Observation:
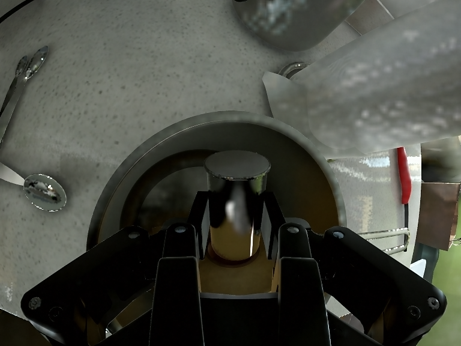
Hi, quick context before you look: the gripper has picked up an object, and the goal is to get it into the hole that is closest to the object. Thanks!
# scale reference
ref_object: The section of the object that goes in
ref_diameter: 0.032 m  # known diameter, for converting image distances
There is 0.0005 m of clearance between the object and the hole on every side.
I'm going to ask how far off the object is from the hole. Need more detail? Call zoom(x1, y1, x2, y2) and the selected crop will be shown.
zoom(130, 120, 330, 320)
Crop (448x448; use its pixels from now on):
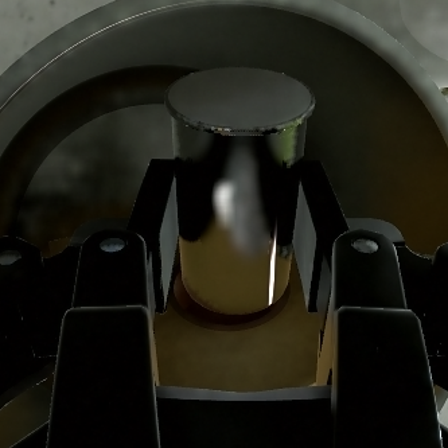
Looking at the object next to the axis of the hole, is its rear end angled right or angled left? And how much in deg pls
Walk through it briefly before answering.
Leading end at (235, 276)
50 mm back along its center line: (238, 131)
If it were straight, that would be at (237, 124)
The difference has a component of 1.3 px right
At about 4.08 px/mm, that's 1.3 / 4.08 = 0.3 mm
Its rear end leans asin(0.3 / 50) = 0° that way
Answer: 0 degrees
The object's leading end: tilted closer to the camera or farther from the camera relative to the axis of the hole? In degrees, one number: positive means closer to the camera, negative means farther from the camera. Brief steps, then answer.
If it were straight, the object would be seen about 48° from end-on
It's seen about 43° from end-on
Its rear end leans 48 - 43 = 5° closer to the camera, so its leading end points farther from the camera
Answer: -5
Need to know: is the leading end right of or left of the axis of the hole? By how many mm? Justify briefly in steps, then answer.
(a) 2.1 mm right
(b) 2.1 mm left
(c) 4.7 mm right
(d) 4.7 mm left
Leading end at (235, 276), hole at (228, 285)
Gap along the axis ≈ 3.5 mm
Pushed straight in, it lands at (235, 284)
Its miss has a component of 6.9 px right
Scale that way ≈ 3.28 px/mm
Offset = 6.9 / 3.28 = 2.1 mm
Answer: a
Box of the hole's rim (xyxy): [174, 251, 282, 325]
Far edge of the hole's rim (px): (228, 251)
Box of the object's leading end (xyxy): [182, 241, 288, 317]
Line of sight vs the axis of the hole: 47 degrees
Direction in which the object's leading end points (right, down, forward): [0.00, 0.89, 0.46]
